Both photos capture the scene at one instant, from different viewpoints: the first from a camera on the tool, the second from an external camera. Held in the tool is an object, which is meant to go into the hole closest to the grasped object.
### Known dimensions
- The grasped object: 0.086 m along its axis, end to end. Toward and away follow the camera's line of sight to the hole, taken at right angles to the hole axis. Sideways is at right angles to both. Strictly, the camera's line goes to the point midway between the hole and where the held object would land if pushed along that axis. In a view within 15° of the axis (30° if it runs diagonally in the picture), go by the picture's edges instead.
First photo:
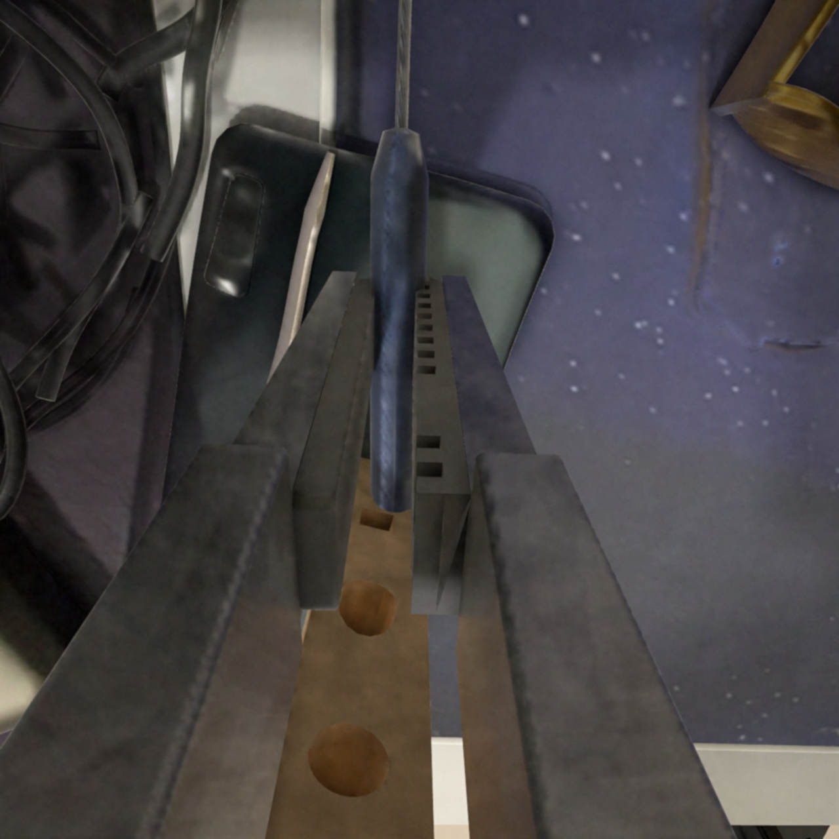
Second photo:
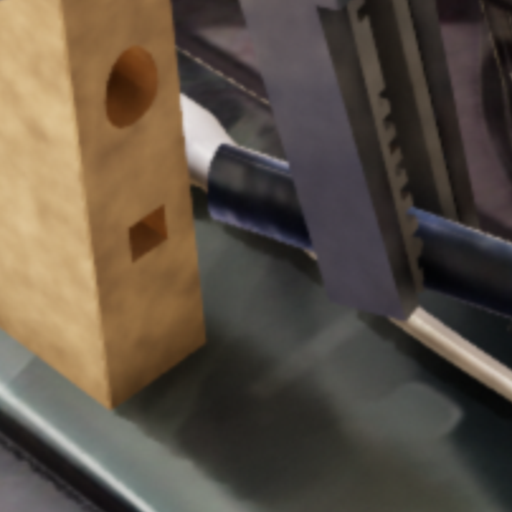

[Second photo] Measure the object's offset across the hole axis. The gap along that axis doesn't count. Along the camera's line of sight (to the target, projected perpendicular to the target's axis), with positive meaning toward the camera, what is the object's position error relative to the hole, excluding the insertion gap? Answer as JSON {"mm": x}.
{"mm": -5.8}

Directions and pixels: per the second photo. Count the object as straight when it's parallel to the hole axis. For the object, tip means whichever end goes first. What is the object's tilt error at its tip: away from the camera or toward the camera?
The tip is off by 7° toward the camera.

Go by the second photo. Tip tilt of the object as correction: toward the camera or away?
As correction, the tip should be tilted 7° away from the camera.

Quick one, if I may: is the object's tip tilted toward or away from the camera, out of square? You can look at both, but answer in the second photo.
Toward

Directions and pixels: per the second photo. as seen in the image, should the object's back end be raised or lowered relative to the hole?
it should be lowered.

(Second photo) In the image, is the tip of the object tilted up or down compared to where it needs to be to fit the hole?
down

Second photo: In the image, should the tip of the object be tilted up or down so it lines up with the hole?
up

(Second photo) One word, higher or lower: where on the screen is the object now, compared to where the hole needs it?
lower

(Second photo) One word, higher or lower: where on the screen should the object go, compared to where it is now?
higher

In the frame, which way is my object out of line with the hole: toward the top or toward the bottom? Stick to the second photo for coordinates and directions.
bottom
